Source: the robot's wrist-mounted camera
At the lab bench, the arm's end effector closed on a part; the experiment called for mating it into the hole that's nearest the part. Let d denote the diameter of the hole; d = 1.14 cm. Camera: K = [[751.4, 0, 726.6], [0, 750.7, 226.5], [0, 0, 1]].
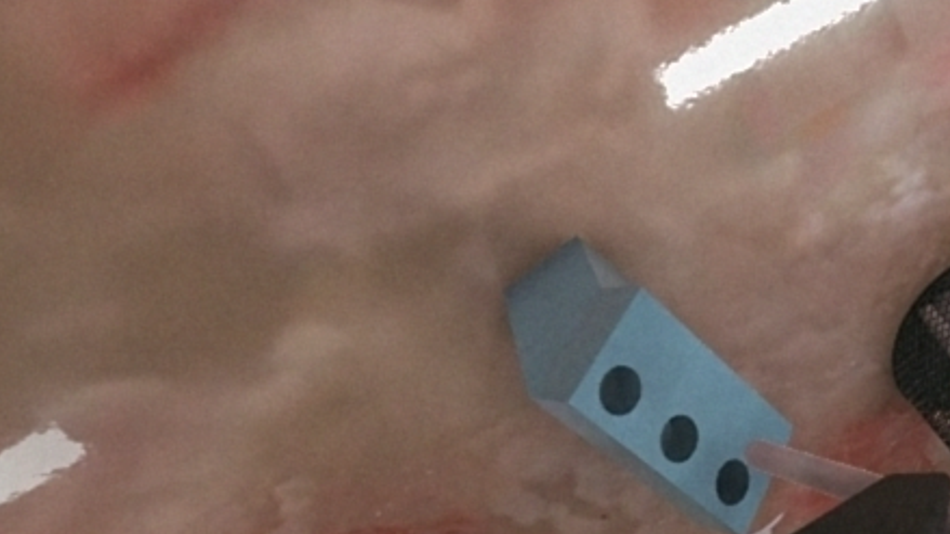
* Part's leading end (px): (749, 451)
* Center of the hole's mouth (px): (679, 438)
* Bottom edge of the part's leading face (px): (747, 463)
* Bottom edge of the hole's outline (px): (675, 463)
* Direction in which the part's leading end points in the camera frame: [-0.58, 0.05, 0.82]
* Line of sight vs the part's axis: 39°
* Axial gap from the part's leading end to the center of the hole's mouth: 21 mm
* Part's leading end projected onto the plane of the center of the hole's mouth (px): (693, 441)
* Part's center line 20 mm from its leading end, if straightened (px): (815, 463)
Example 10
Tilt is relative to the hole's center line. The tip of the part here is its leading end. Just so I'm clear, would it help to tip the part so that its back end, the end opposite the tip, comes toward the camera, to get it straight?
No
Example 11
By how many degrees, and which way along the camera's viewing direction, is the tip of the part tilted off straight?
4° away from the camera
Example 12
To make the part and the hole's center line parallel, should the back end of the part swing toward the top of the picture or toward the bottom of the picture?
Up
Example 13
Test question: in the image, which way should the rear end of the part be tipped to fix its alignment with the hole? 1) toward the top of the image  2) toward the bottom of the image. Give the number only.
1
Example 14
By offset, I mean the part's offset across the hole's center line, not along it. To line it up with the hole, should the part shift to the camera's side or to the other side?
the camera's side
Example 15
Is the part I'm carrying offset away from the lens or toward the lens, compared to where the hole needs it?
It's offset away from the lens.
